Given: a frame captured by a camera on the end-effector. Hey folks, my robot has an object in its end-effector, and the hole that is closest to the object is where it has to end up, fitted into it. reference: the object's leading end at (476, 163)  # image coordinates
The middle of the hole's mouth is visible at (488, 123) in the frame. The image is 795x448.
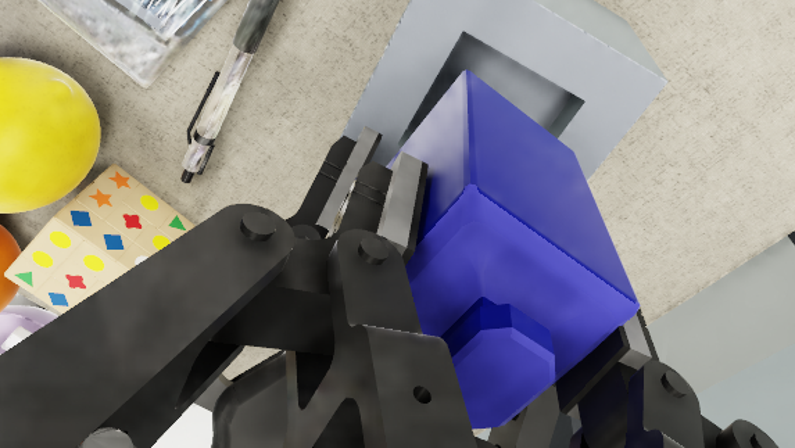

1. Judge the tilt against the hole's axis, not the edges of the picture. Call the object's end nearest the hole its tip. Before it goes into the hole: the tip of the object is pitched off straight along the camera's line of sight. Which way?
Away from the lens
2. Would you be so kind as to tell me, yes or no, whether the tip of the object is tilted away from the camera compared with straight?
Yes
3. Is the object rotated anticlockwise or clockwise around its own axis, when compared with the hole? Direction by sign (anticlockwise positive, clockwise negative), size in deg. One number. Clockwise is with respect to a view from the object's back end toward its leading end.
-9
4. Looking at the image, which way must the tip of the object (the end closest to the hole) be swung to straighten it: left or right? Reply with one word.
right
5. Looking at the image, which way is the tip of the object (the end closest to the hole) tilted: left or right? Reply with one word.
left
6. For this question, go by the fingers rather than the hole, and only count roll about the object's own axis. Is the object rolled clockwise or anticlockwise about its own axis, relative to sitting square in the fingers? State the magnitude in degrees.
clockwise, 10 degrees
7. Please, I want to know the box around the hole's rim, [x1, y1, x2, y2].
[396, 29, 586, 203]
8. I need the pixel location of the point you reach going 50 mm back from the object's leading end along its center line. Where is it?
(481, 248)
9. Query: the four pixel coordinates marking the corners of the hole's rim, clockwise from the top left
(462, 29), (586, 100), (509, 203), (396, 144)
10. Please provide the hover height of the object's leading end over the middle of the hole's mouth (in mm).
31 mm
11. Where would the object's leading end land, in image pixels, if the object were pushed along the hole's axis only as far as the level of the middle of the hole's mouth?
(478, 123)
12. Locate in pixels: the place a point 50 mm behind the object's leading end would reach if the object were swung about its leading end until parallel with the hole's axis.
(472, 260)
